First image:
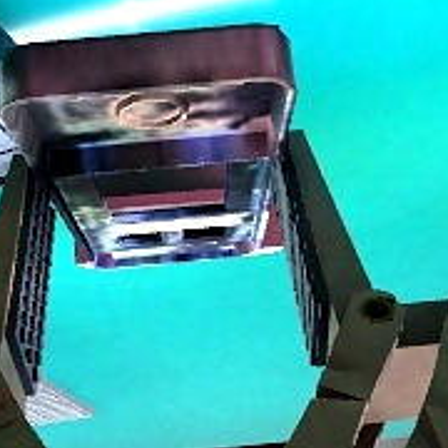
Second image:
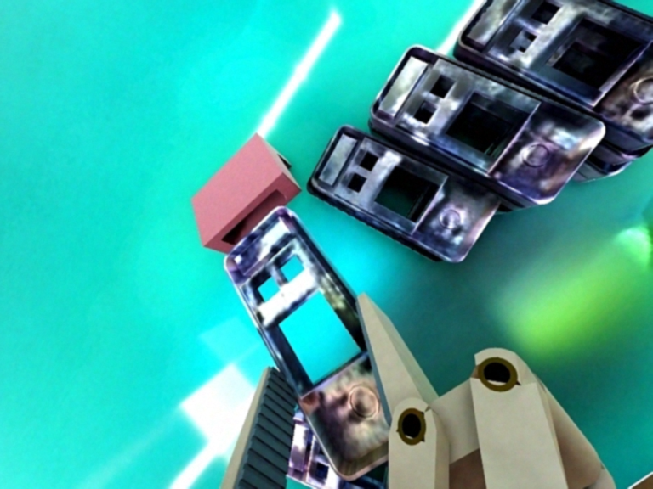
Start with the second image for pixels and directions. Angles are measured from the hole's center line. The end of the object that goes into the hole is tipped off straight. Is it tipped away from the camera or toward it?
toward
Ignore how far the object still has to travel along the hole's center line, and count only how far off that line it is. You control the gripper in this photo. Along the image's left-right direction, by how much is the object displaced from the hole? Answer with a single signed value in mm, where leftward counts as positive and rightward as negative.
+2.5 mm
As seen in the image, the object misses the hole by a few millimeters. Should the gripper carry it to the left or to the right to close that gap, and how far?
To the right, 2.5 mm
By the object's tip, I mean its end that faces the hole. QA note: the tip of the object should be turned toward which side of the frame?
Right
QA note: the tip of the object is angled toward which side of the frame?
Left
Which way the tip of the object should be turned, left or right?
It should be turned to the right.
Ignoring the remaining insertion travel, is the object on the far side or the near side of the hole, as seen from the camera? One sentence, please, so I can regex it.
It is on the near side.
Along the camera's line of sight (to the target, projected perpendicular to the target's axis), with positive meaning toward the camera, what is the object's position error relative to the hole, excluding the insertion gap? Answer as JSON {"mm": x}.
{"mm": 10.6}
